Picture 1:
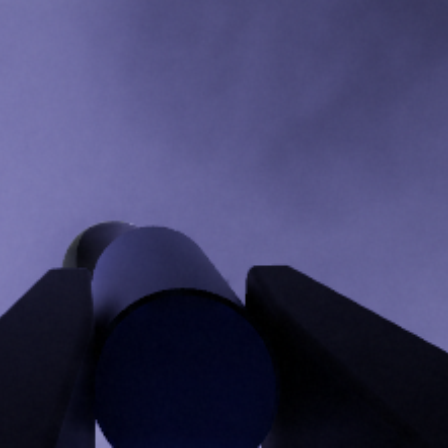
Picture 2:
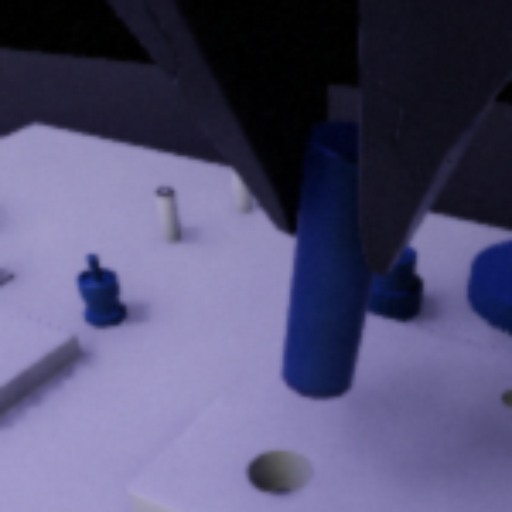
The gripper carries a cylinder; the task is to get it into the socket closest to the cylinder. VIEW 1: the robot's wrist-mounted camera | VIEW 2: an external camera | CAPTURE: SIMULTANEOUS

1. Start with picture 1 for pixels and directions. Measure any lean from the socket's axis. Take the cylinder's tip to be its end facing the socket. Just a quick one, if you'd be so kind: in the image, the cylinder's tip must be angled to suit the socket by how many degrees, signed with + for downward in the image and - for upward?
-2°

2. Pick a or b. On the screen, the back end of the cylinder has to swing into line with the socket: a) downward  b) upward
a

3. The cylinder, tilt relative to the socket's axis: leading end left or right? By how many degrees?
left, 8°

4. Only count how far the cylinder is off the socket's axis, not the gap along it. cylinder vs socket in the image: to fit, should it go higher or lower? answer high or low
low

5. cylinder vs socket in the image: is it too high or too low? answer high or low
high

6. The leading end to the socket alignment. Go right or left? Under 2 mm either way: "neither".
left
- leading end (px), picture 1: (153, 287)
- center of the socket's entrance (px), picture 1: (114, 275)
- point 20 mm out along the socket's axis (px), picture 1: (97, 301)
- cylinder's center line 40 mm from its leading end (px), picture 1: (177, 359)
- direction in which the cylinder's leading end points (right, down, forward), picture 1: [0.02, 0.05, 1.00]
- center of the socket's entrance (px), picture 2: (280, 471)
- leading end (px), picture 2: (316, 377)
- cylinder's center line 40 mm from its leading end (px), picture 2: (346, 196)
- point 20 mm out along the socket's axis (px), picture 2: (277, 406)
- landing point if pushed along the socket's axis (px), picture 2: (317, 473)
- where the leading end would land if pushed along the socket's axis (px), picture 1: (168, 252)

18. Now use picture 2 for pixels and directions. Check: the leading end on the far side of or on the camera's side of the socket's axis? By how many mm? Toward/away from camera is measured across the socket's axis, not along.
camera's side, 1.2 mm
